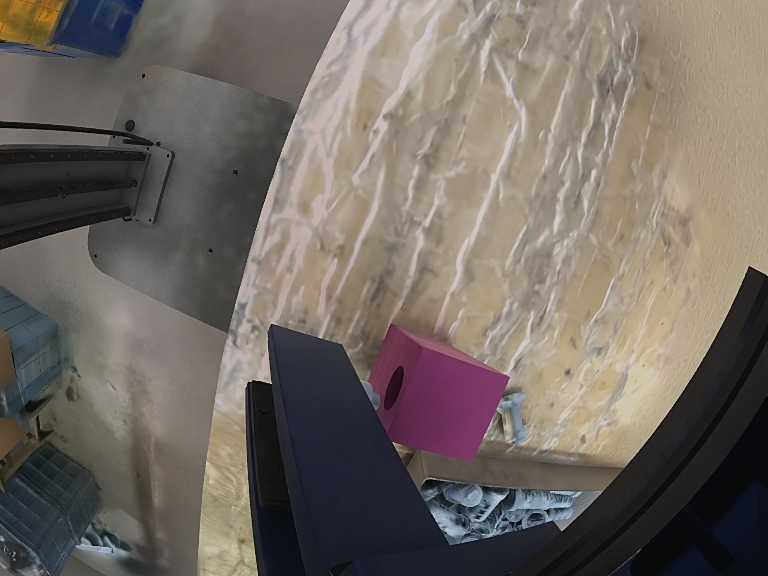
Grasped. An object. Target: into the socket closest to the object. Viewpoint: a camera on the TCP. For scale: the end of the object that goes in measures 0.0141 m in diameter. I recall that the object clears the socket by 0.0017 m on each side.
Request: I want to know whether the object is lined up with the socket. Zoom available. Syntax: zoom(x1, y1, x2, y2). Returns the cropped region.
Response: zoom(300, 360, 460, 520)
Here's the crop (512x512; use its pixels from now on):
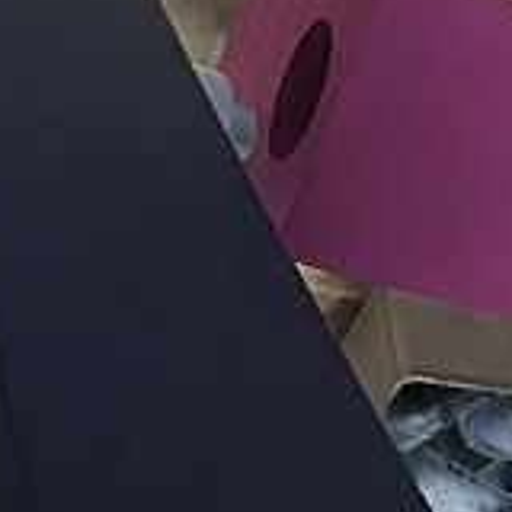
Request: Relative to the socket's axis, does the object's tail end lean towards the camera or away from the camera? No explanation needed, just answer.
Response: Towards
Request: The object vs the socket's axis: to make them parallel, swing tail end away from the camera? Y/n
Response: Yes
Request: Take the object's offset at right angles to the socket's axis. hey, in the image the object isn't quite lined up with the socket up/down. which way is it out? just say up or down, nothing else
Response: down
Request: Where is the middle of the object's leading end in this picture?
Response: (241, 144)
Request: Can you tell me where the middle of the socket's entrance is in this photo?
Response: (299, 90)
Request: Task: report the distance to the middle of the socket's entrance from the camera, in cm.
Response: 13.0 cm
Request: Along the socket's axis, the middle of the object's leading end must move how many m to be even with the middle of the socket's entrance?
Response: 0.004 m
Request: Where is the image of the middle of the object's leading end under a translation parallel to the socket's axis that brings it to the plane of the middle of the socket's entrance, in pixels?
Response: (273, 154)
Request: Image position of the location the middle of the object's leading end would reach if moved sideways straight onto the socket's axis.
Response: (266, 79)
